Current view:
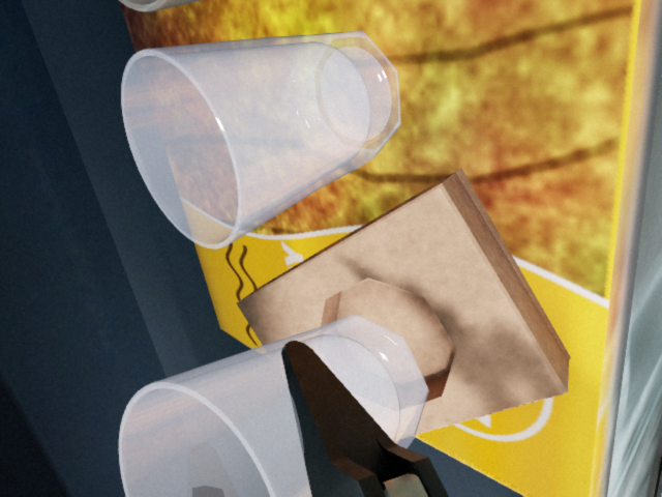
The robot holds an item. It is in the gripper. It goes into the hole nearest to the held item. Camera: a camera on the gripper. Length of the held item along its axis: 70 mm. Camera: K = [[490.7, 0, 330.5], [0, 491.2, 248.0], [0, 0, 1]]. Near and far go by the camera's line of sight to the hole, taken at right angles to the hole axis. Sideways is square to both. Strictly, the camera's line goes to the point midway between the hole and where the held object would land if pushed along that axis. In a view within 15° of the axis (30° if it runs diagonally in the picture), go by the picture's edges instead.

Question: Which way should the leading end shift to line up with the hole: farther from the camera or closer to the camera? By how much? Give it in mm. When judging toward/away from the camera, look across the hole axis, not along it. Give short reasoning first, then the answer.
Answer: Leading end at (368, 378), hole at (382, 346)
Gap along the axis ≈ 5.7 mm
Pushed straight in, it lands at (375, 369)
Its miss has a component of 22.4 px farther from the camera
Scale that way ≈ 2.51 px/mm
Offset = 22.4 / 2.51 = 8.9 mm
=> Closer, 8.9 mm
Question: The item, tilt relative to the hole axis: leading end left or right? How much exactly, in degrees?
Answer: Right, 12°
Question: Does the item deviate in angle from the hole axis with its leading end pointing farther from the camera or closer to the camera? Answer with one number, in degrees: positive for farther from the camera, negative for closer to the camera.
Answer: 2
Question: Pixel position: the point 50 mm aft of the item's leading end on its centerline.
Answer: (258, 456)
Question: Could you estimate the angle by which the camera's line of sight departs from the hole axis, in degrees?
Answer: 36°
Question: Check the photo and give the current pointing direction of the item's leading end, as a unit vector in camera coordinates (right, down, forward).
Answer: [0.57, -0.15, 0.80]
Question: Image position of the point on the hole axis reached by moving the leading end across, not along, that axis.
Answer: (375, 355)
